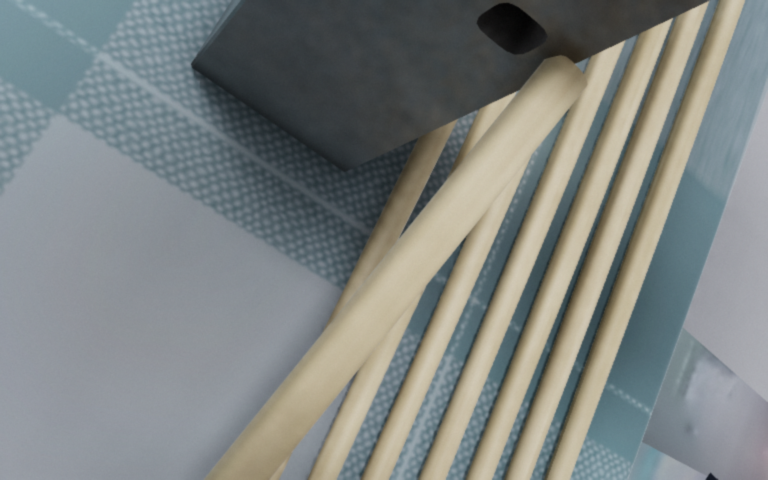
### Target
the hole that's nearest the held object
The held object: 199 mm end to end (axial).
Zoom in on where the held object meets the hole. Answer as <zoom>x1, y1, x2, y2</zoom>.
<zoom>330, 0, 660, 330</zoom>
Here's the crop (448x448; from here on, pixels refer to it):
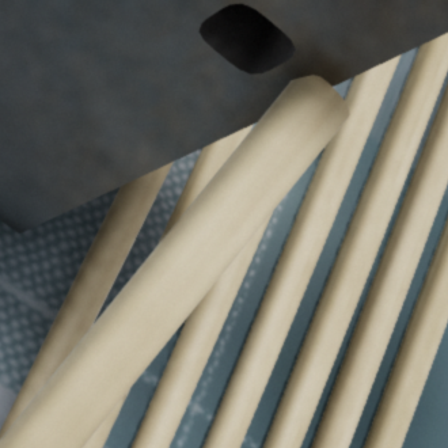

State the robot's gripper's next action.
Swing the held object's tail end 14.4° right and 11.5° to the near side, pivoting on its leading end. Shift the held object 9 mm left and 2 mm to the near side. Then slide it straight in.
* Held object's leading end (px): (323, 94)
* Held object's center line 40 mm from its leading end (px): (52, 429)
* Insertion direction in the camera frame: [0.41, -0.85, 0.34]
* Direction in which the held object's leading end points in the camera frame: [0.63, -0.77, 0.12]
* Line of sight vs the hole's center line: 52.8°

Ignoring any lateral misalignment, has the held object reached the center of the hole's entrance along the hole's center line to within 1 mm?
Yes
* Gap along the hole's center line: 1 mm
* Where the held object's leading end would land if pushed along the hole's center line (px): (326, 86)
